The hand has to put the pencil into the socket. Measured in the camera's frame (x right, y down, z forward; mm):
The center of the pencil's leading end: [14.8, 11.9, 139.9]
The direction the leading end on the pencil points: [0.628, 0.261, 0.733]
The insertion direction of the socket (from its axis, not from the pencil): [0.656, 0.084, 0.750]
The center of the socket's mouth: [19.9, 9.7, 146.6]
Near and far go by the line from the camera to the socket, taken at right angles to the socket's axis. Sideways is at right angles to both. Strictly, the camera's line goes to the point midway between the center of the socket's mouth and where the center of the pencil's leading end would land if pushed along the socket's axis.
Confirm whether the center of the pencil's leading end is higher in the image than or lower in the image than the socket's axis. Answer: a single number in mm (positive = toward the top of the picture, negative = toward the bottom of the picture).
-3
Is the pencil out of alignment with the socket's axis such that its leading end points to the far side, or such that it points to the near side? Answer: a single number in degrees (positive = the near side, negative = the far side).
-1
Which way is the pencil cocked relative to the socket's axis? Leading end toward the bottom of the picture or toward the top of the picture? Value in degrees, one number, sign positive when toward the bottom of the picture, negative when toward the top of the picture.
10
